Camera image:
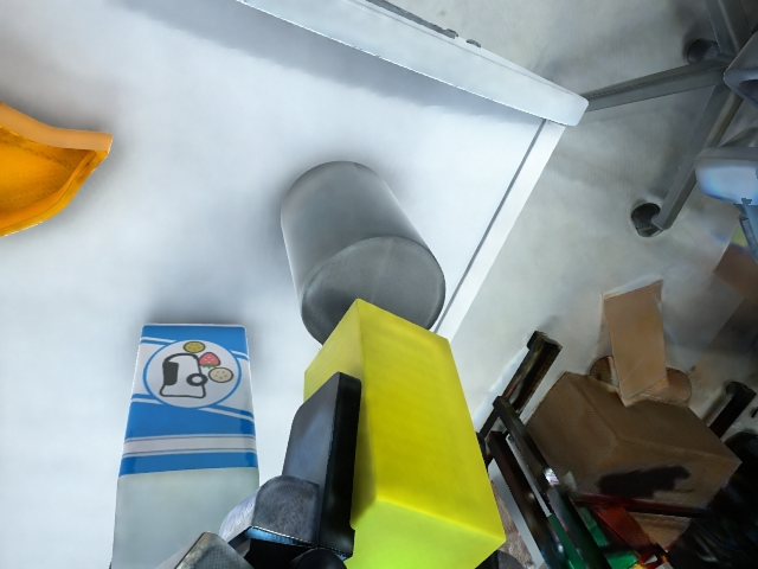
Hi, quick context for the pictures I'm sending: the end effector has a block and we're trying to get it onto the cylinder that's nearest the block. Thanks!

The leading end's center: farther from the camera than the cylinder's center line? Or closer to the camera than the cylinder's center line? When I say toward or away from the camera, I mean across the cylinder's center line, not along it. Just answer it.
Farther
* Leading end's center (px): (375, 355)
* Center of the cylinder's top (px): (375, 302)
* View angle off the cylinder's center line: 35.9°
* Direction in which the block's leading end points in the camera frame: [-0.09, -0.55, 0.83]
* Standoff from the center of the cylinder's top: 16 mm
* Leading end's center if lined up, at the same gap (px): (389, 334)
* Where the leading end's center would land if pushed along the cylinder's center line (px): (362, 321)
